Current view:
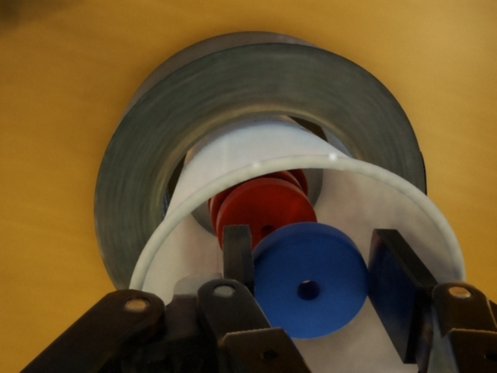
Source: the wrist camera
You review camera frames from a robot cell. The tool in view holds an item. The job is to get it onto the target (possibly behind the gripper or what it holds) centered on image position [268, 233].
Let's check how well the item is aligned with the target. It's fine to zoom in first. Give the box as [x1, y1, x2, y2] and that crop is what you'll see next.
[160, 113, 420, 373]
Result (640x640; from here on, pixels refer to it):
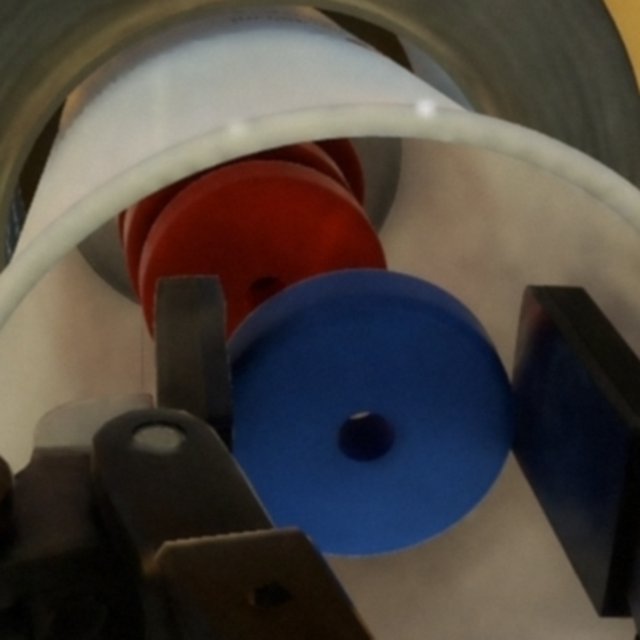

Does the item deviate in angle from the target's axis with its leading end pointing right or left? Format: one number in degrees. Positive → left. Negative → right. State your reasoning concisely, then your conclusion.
Leading end at [354, 394]
10 mm back along its center line: [366, 438]
If it were straight, that would be at [372, 436]
The difference has a component of 6.4 px left
At about 8.33 px/mm, that's 6.4 / 8.33 = 0.8 mm
Its tail end leans asin(0.8 / 10) = 5° that way, so its leading end points right
Final answer: -5

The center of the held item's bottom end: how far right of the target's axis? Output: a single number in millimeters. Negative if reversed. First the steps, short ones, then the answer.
Leading end at [354, 394], target at [268, 297]
Gap along the axis ≈ 31.4 mm
Pushed straight on, it lands at [309, 286]
Its miss has a component of 42.4 px right
Scale that way ≈ 6.78 px/mm
Offset = 42.4 / 6.78 = 6.3 mm
Final answer: 6.3
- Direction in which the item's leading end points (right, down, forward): [-0.05, -0.39, 0.92]
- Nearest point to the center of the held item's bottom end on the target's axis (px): [306, 407]
